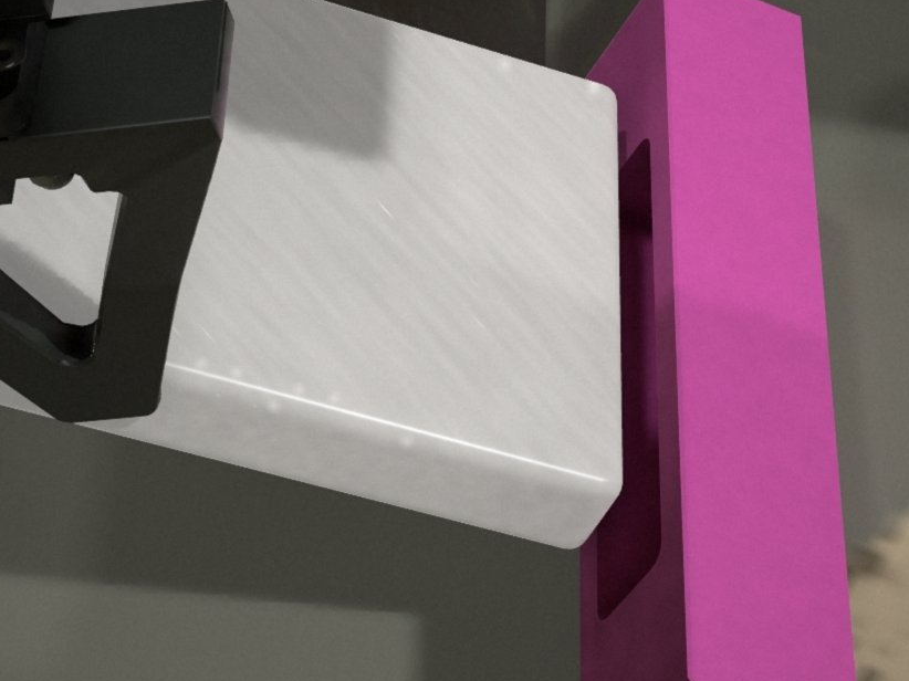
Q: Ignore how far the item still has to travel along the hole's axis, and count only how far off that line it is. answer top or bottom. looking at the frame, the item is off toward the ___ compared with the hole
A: top

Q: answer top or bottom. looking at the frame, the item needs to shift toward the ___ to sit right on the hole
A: bottom

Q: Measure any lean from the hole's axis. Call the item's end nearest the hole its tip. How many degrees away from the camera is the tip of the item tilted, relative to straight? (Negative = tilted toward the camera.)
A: -3°

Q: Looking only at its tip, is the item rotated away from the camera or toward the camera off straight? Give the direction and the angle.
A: Toward the camera, 3°

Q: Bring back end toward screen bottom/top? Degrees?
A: Toward screen top, 3°

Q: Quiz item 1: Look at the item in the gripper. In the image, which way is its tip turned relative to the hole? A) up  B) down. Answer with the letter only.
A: A

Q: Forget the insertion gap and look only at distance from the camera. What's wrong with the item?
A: Too far from the camera.

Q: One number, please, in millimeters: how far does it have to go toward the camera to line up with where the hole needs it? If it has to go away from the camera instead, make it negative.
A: +9 mm

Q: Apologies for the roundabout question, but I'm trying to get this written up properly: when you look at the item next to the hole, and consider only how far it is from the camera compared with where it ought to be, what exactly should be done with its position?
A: Move it closer to the camera
